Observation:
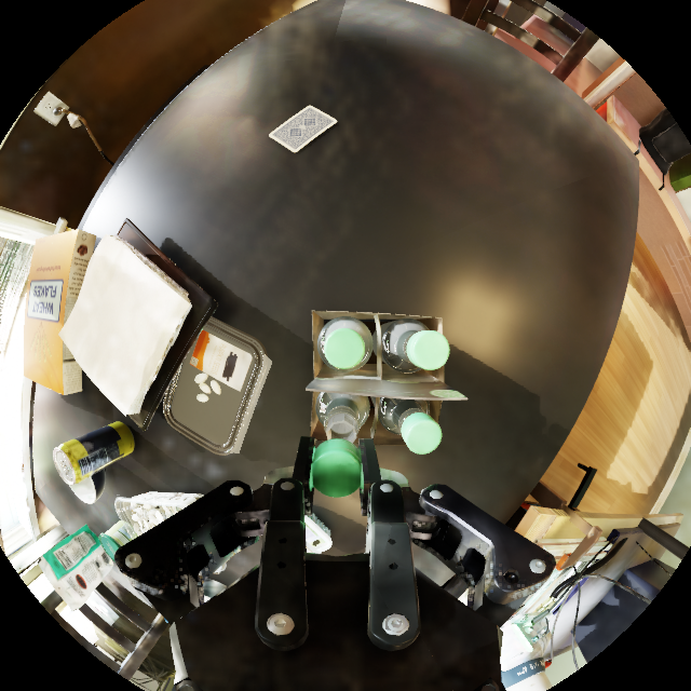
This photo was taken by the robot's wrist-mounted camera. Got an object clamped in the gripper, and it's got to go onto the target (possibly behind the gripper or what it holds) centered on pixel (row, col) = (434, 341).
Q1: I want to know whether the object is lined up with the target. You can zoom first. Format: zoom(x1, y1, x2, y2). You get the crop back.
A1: zoom(270, 410, 380, 520)
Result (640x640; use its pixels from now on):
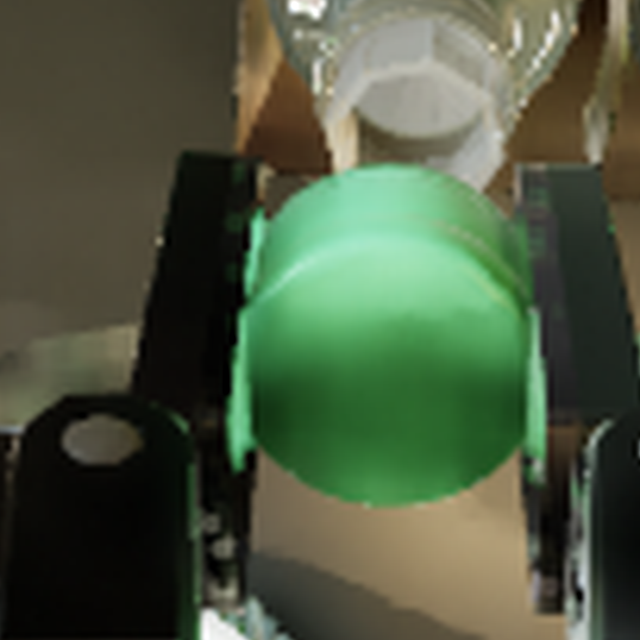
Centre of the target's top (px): (415, 142)
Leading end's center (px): (390, 291)
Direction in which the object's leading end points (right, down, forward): [-0.02, 0.01, 1.00]
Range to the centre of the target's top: 18.2 cm
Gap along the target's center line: 38 mm
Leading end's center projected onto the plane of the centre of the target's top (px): (401, 141)
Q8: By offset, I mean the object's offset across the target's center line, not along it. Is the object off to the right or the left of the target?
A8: It's off to the left.
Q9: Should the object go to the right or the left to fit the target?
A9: It should go to the right.
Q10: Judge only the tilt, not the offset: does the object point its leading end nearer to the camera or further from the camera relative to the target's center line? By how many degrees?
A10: 3° further
